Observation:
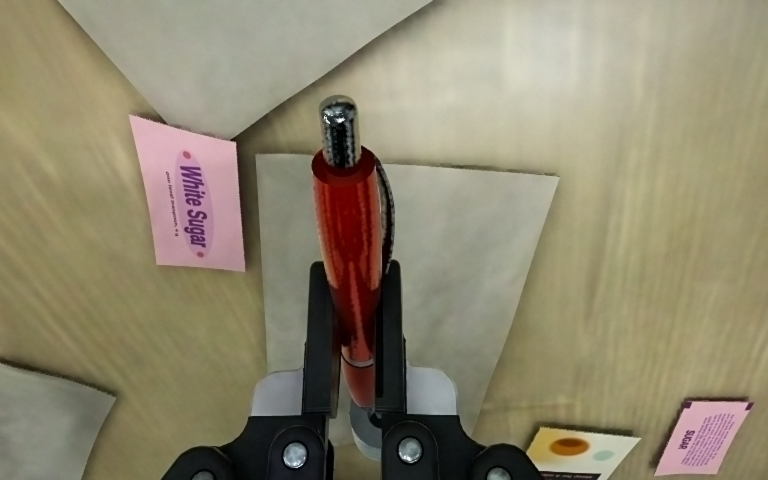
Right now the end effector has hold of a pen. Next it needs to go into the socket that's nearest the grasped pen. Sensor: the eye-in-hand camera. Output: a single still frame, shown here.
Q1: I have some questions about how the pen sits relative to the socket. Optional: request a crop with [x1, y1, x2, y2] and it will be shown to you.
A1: [310, 330, 430, 450]
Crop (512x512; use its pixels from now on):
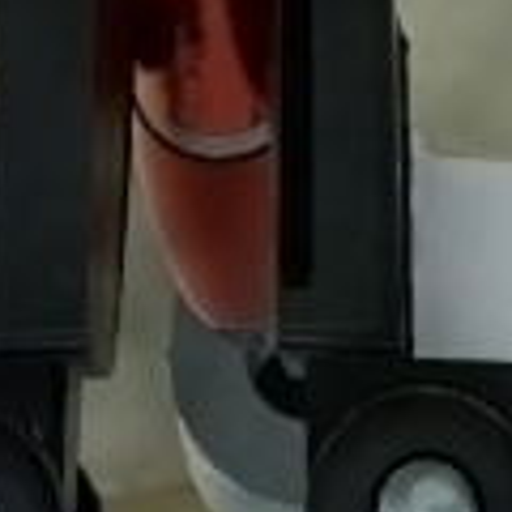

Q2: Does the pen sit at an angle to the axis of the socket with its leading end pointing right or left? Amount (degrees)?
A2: Right, 1 degree

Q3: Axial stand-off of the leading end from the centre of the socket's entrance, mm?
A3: Can't tell exactly when looking along the axis: roughly 8 to 30 mm. A look from the side would help.
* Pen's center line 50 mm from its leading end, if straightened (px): x=232, y=166
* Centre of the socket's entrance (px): x=314, y=347
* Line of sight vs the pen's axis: 18 degrees

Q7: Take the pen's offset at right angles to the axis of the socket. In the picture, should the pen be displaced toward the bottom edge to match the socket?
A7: No

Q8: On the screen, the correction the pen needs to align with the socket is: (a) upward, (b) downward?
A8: (a) upward
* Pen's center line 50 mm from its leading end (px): x=222, y=88

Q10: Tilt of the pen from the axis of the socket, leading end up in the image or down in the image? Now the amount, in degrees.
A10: Down, 6 degrees

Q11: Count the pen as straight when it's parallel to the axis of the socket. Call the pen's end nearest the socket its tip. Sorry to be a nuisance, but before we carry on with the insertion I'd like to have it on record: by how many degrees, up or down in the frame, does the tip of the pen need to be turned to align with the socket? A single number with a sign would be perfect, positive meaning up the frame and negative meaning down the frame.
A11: +6°
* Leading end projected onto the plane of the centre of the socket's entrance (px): x=248, y=356
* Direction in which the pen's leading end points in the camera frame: [0.01, 0.61, 0.79]
